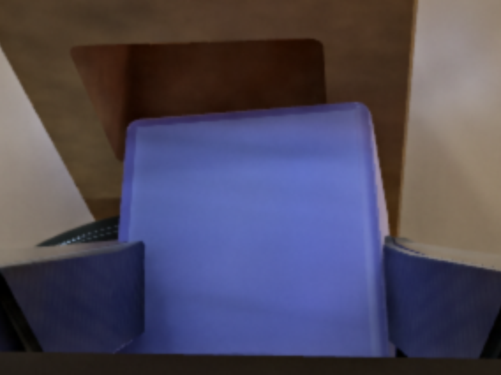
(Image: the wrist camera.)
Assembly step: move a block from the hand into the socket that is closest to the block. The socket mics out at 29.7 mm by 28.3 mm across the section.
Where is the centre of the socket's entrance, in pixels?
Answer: (208, 107)
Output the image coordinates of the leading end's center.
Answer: (264, 164)
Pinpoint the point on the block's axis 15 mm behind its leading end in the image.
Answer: (265, 285)
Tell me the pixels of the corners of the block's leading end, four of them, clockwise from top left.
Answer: (124, 115), (368, 95), (387, 207), (182, 219)
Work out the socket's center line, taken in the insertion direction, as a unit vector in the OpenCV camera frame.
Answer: [0.06, -0.83, 0.56]
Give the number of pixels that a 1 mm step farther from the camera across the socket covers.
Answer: 4.0
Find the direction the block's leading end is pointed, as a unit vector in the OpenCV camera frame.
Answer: [0.05, -0.81, 0.58]
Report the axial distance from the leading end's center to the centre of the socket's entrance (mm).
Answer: 6
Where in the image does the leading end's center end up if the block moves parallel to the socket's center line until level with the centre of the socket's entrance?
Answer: (265, 122)
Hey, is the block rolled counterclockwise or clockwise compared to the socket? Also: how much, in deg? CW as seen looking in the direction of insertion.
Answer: 5° counterclockwise
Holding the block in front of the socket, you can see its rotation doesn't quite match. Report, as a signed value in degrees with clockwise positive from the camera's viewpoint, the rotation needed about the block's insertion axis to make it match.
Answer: +5 degrees
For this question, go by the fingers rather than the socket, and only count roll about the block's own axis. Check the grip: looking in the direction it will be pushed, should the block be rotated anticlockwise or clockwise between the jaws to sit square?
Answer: It should be rotated clockwise between the jaws.
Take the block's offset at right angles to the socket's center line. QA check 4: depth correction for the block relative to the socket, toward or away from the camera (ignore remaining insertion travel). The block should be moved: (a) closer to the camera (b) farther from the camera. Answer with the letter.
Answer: a
